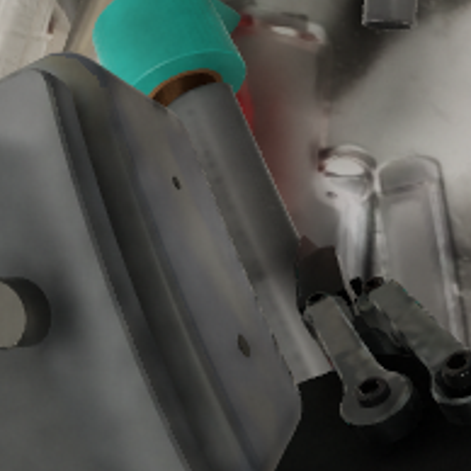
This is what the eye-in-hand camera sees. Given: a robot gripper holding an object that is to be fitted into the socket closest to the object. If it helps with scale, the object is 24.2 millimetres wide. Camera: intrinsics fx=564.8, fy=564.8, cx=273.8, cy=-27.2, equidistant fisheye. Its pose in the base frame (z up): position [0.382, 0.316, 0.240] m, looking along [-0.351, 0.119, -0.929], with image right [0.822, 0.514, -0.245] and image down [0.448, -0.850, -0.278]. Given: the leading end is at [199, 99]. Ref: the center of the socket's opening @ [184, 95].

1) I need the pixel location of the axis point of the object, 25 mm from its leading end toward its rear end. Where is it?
[226, 163]
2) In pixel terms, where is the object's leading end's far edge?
[203, 109]
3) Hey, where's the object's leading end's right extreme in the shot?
[231, 86]
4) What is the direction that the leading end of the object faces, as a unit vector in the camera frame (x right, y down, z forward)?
[-0.40, -0.79, 0.47]
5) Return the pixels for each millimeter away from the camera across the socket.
1.4
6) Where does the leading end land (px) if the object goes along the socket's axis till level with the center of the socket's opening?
[195, 90]
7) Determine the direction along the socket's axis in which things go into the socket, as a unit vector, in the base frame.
[-0.87, 0.42, -0.24]
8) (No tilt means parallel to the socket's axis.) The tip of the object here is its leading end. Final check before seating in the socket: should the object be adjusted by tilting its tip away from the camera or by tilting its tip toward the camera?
It should be adjusted by tilting its tip 8.7° away from the camera.
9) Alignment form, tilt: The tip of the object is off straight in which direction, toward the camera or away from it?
The tip is off straight by 8.7° toward the camera.
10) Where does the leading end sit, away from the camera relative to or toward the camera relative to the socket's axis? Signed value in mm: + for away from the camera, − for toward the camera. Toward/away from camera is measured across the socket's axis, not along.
0
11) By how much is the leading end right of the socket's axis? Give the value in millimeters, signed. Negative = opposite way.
4
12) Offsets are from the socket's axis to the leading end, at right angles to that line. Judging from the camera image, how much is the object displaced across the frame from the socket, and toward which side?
4 mm toward the right
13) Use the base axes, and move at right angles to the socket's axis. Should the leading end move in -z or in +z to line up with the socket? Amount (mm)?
+z, 1 mm
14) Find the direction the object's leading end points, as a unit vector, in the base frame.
[-0.85, 0.52, -0.12]
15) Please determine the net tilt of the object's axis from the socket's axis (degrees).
9.3°
